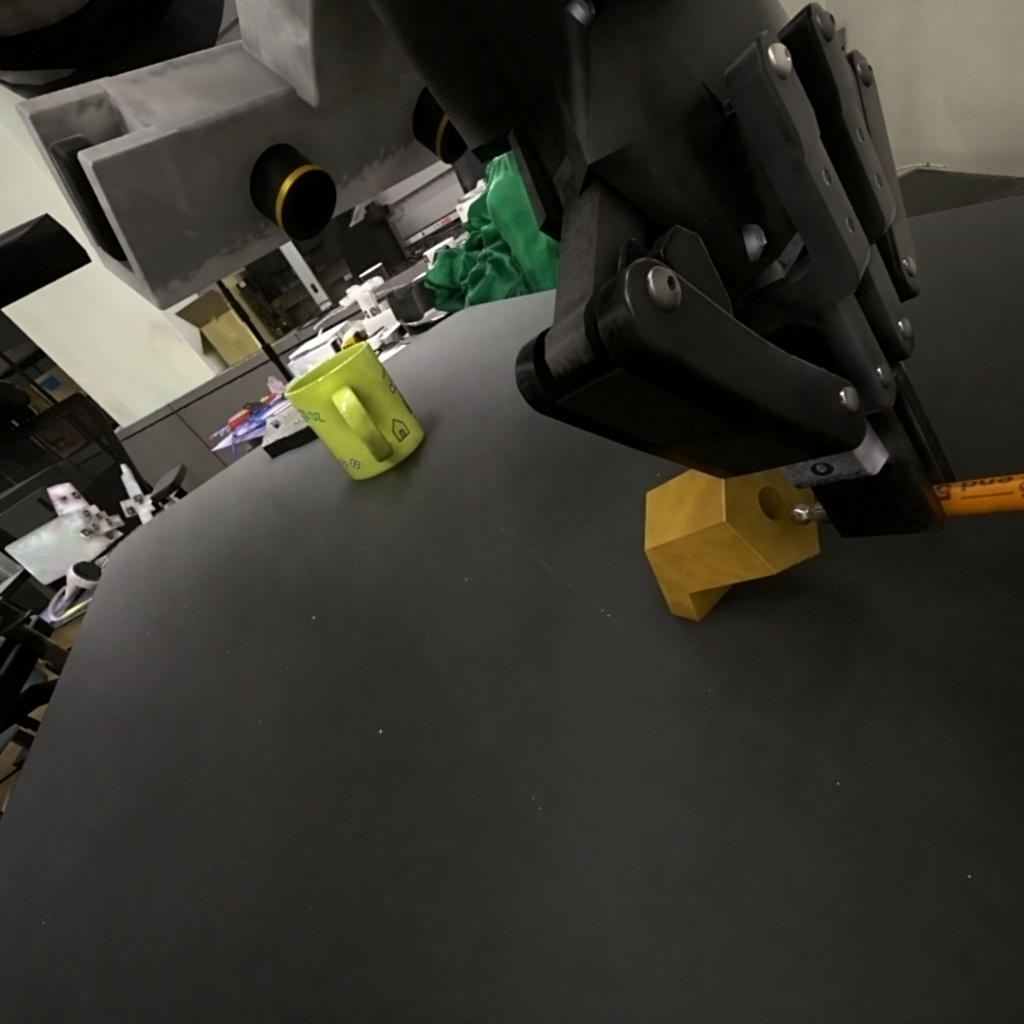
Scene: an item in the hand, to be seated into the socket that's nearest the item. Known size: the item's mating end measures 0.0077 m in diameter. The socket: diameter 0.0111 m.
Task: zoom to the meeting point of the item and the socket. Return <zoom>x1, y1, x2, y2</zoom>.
<zoom>720, 480, 840, 600</zoom>
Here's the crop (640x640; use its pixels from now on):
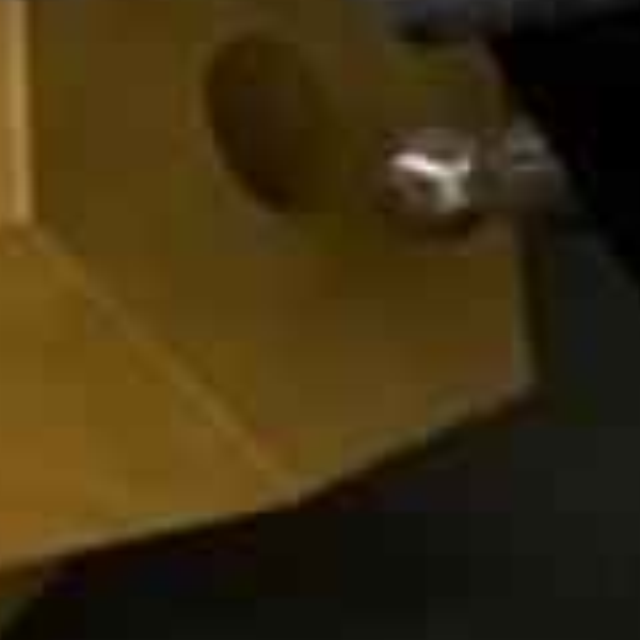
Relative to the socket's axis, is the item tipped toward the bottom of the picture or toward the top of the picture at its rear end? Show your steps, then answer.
Leading end at [391, 191]
10 mm back along its center line: [587, 170]
If it were straight, that would be at [561, 135]
The difference has a component of 42.1 px toward the bottom of the picture
At about 19.53 px/mm, that's 42.1 / 19.53 = 2.2 mm
Its rear end leans asin(2.2 / 10) = 13° that way, so its leading end points toward the top of the picture
Answer: down
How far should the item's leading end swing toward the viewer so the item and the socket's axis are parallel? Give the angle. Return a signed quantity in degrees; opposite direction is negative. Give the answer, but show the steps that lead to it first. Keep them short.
If it were straight, the item would be seen about 56° from end-on
It's seen about 64° from end-on
Its rear end leans 64 - 56 = 8° away from the viewer, so its leading end points toward the viewer
Answer: -8
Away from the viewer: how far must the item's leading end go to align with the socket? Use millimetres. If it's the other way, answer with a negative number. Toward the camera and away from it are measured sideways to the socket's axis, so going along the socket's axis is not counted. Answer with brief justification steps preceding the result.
Leading end at [391, 191], socket at [278, 125]
Gap along the axis ≈ 2.5 mm
Pushed straight in, it lands at [351, 204]
Its miss has a component of 34.3 px away from the viewer
Scale that way ≈ 11.38 px/mm
Offset = 34.3 / 11.38 = 3.0 mm
Answer: -3.0
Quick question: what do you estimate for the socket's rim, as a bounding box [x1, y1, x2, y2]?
[205, 34, 349, 219]
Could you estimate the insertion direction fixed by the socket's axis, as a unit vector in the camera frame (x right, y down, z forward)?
[-0.39, 0.30, 0.87]
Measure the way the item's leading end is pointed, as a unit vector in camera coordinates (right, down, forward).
[-0.56, 0.12, 0.82]
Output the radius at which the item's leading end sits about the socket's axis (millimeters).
6.2
